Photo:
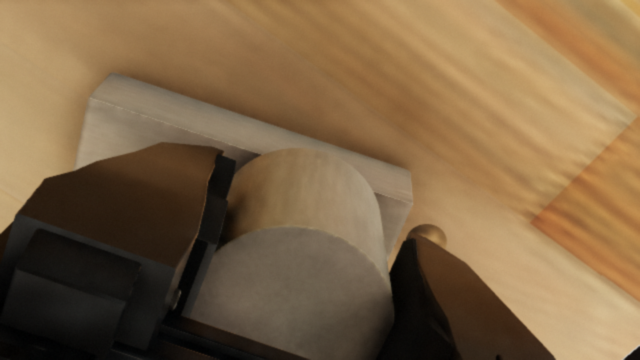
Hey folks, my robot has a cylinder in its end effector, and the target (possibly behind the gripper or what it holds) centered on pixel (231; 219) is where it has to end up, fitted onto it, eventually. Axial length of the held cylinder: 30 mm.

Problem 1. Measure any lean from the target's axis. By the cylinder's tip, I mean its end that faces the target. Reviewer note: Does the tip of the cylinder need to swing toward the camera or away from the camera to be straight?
The tip needs to swing 3.5° toward the camera.
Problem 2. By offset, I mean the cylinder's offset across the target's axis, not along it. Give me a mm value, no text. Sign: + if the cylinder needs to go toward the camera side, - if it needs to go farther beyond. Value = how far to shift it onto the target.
-4.7
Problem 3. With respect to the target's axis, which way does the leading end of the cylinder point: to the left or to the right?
left
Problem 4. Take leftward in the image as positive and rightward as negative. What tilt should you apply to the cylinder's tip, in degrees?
-1.9°
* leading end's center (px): [298, 224]
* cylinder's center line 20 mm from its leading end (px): [293, 281]
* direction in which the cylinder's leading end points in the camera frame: [0.01, -0.39, 0.92]
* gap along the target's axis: 4.0 mm
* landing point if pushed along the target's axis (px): [300, 213]
